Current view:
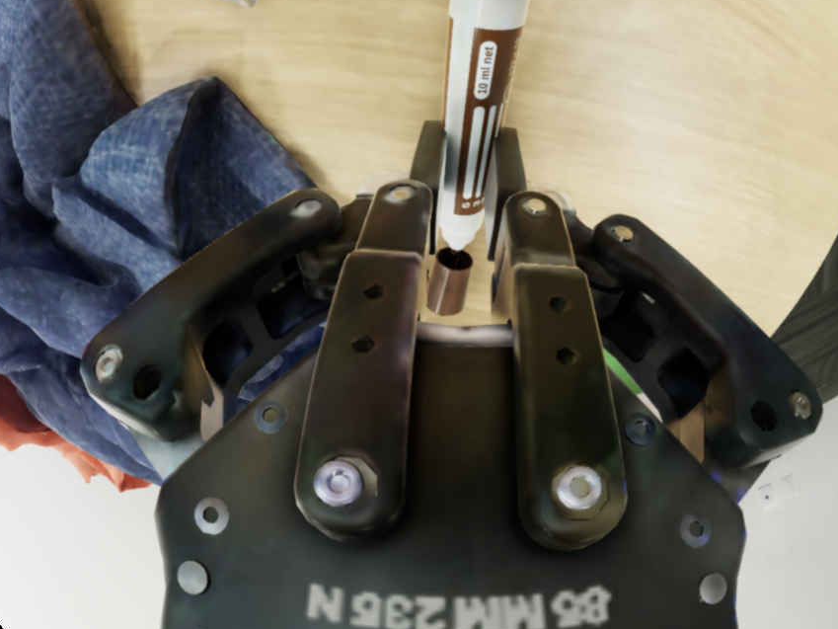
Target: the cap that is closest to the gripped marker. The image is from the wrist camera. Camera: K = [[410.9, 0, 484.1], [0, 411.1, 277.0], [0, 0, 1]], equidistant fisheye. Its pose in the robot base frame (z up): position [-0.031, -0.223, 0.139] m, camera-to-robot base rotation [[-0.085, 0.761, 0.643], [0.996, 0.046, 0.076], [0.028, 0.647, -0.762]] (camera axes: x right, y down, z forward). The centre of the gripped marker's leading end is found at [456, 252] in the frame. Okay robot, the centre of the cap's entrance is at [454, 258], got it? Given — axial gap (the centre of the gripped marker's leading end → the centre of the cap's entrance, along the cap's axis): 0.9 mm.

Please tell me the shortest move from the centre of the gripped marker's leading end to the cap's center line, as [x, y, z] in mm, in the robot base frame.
[-0.1, -0.6, 3.0]

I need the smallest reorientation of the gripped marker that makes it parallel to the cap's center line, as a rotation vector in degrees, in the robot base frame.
[-3, -17, -7]

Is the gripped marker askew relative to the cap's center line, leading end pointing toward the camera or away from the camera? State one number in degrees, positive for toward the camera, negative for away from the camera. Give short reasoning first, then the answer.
If it were straight, the gripped marker would be seen about 54° from end-on
It's seen about 36° from end-on
Its tail end leans 54 - 36 = 18° toward the camera, so its leading end points away from the camera
=> -18

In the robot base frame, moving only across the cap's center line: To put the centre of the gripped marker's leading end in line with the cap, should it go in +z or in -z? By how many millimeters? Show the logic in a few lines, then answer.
Move right ≈ -0.2 mm, along [0.17, 0.98, 0.13]
Move away from the camera ≈ -3.0 mm, along [0.03, 0.13, -0.99]
z: -0.2 × 0.13 + -3.0 × -0.99 = 2.9 mm
=> +z, 2.9 mm

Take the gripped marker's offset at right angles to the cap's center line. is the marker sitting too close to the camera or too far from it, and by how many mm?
too far from the camera, 3.0 mm

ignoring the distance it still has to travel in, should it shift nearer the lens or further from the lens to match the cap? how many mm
nearer the lens, 3.0 mm

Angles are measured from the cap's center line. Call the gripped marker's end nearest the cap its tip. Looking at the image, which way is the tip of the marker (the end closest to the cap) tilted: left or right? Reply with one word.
right

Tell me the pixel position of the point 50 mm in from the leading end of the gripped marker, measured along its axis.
[468, 158]

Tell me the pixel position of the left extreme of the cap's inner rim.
[437, 253]

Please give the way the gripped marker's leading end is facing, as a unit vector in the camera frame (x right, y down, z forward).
[-0.12, 0.53, 0.84]

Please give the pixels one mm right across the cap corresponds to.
2.5

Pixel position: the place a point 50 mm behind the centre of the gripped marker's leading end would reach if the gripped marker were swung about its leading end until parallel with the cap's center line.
[488, 137]

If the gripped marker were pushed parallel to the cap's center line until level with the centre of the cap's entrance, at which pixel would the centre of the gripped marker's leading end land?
[456, 254]

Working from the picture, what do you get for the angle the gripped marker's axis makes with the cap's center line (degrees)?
19°
